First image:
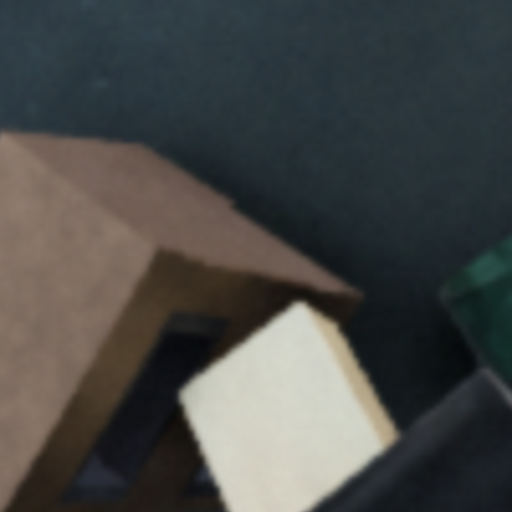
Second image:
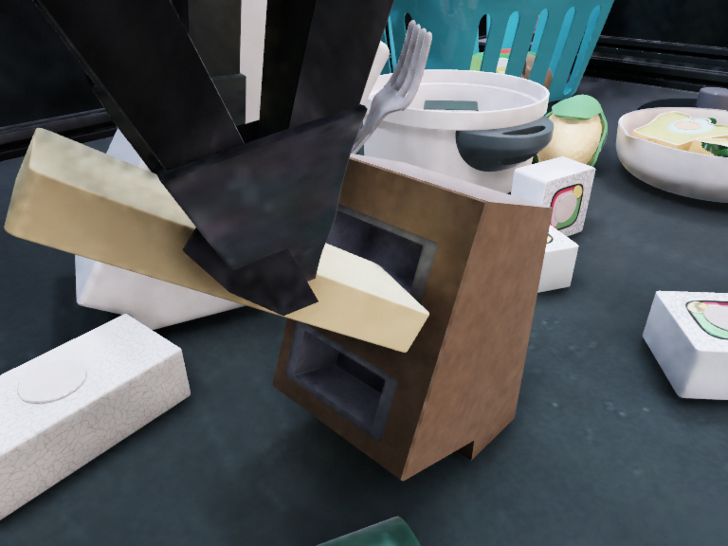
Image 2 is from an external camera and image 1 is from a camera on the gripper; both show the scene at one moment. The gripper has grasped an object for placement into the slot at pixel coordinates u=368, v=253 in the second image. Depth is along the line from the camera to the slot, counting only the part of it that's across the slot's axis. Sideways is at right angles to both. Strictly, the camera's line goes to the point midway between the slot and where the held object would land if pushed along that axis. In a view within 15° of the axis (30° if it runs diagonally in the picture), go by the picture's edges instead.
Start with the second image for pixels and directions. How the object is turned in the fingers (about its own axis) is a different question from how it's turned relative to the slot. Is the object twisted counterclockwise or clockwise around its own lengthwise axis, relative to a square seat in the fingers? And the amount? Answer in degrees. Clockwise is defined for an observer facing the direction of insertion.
0 degrees
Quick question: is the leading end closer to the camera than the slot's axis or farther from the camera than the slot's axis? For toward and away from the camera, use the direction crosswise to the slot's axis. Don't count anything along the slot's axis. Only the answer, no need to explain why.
closer
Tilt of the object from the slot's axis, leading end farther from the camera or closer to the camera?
closer
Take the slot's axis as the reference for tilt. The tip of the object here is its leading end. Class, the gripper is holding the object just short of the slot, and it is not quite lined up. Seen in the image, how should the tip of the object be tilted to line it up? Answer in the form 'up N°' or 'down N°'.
up 21°
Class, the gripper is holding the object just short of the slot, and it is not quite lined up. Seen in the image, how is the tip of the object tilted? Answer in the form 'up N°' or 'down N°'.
down 21°
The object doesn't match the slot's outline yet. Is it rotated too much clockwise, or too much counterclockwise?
It's rotated too much clockwise.
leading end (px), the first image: (254, 355)
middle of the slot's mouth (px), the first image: (146, 411)
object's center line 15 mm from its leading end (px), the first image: (291, 429)
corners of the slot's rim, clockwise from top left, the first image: (167, 330), (216, 337), (126, 484), (74, 486)
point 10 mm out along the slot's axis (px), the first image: (190, 448)
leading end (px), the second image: (392, 306)
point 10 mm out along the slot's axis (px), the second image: (341, 254)
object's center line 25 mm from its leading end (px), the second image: (300, 273)
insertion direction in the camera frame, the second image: [0.64, -0.05, 0.77]
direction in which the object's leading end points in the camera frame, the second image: [0.77, 0.30, 0.57]
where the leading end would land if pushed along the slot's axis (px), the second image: (412, 303)
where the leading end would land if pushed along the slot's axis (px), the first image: (219, 329)
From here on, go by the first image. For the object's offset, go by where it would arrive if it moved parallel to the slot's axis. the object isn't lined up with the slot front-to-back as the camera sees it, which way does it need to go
forward, toward the camera
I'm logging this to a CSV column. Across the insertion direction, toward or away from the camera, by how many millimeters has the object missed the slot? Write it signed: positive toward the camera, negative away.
-1.6
